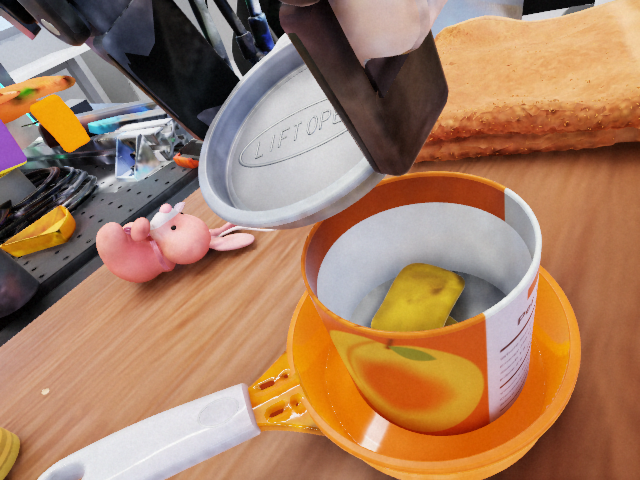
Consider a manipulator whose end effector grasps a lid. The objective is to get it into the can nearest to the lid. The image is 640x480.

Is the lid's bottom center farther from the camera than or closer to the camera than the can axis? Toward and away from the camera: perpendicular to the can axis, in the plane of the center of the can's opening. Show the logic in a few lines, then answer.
Bottom at (313, 133), can at (408, 236)
Gap along the axis ≈ 30.1 mm
Pushed straight in, it lands at (342, 217)
Its miss has a component of 36.0 px farther from the camera
Scale that way ≈ 2.11 px/mm
Offset = 36.0 / 2.11 = 17.1 mm
Answer: farther
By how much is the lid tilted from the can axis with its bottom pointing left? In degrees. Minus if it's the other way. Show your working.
Bottom at (313, 133)
10 mm back along its center line: (293, 106)
If it were straight, that would be at (301, 97)
The difference has a component of 9.2 px left
At about 3.95 px/mm, that's 9.2 / 3.95 = 2.3 mm
Its tail end leans asin(2.3 / 10) = 13° that way, so its bottom points right
Answer: -13
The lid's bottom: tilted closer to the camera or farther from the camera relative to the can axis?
farther
